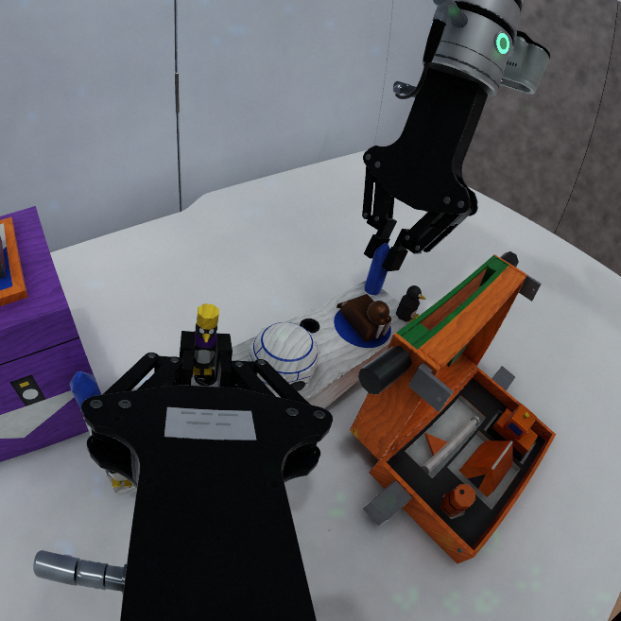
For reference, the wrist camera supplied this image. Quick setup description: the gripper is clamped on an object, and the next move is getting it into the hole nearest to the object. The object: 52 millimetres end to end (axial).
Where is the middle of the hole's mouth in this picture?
(205, 376)
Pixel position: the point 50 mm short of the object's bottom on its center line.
(208, 312)
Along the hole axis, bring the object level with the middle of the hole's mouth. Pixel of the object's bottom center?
(200, 384)
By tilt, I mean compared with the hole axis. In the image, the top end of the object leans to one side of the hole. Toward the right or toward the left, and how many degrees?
Toward the right, 6°
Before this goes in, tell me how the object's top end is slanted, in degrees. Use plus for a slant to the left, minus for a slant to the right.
-6°
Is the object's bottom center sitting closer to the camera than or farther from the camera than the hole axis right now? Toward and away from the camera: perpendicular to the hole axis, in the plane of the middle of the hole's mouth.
closer
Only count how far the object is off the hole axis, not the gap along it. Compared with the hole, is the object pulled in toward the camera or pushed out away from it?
Pulled in
